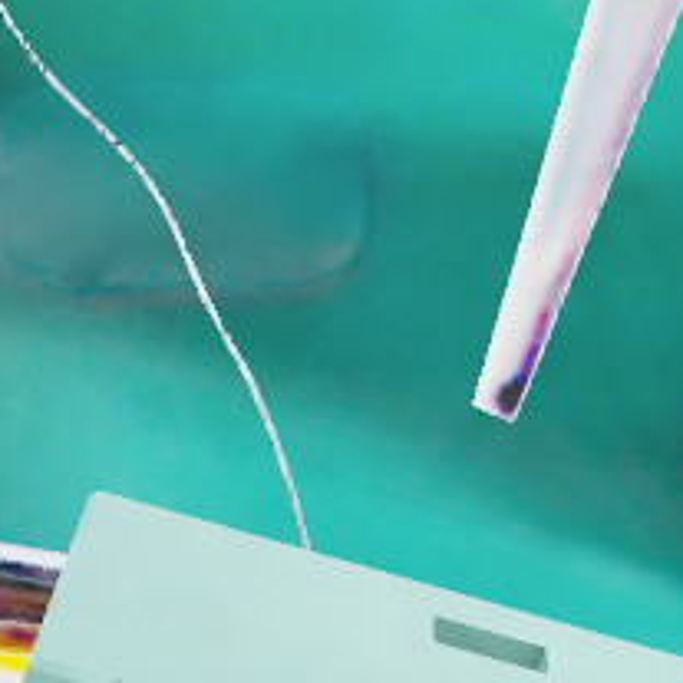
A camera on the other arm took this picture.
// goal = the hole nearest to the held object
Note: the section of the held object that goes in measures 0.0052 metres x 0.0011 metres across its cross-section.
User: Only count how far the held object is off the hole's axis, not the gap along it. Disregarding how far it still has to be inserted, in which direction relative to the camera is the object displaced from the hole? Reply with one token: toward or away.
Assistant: away

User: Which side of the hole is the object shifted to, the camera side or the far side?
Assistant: The far side, 3.9 mm.

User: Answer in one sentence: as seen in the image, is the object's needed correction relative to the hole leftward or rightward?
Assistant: Its needed correction is rightward.

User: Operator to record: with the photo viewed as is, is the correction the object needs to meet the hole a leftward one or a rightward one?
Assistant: Rightward

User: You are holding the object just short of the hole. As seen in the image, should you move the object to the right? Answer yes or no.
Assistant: Yes

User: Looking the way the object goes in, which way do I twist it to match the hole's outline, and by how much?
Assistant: Counterclockwise, 16.1°
